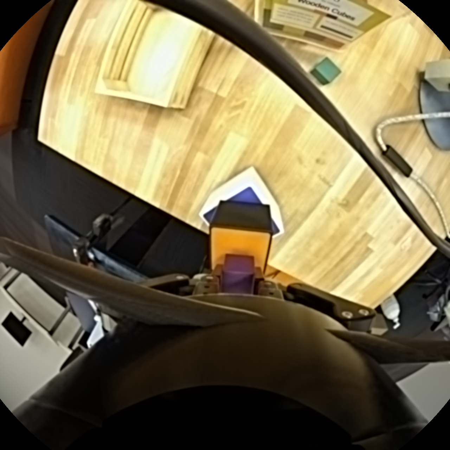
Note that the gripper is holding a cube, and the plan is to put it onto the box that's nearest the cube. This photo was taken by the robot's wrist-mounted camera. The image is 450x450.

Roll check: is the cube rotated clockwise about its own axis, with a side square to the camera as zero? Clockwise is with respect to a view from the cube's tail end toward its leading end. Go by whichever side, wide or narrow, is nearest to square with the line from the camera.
Yes
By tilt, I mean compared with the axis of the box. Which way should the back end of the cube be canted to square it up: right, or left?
It should be canted left.
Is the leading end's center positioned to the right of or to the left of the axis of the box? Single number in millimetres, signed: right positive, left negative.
1
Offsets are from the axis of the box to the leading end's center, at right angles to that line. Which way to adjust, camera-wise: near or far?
Near.
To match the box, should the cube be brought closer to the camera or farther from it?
Closer
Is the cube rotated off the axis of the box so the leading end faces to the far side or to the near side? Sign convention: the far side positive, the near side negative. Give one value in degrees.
6
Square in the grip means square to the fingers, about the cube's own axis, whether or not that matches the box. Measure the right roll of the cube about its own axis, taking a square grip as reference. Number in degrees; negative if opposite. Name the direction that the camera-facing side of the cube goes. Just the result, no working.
2
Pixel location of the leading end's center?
[238, 265]
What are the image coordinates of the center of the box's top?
[238, 253]
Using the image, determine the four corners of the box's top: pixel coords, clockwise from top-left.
[208, 224], [273, 231], [264, 277], [209, 271]
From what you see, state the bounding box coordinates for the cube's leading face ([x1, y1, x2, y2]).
[223, 252, 254, 277]
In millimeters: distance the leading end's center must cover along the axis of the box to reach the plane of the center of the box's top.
6 mm
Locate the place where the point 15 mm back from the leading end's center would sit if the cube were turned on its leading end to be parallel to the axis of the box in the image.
[236, 277]
